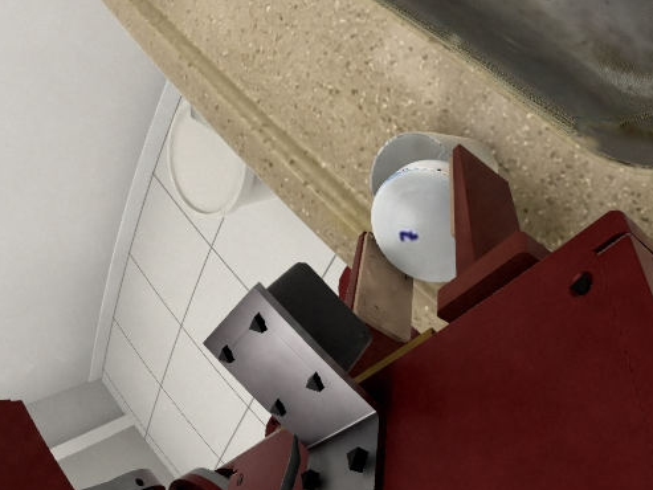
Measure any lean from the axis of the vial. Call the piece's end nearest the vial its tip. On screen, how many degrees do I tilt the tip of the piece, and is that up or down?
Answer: 13.6°, down
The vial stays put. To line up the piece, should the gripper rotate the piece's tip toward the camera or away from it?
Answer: Rotate the tip 2.5° toward the camera.
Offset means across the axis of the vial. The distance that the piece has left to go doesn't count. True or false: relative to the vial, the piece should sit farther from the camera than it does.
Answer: True
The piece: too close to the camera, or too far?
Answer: Too close
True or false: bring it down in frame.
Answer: False
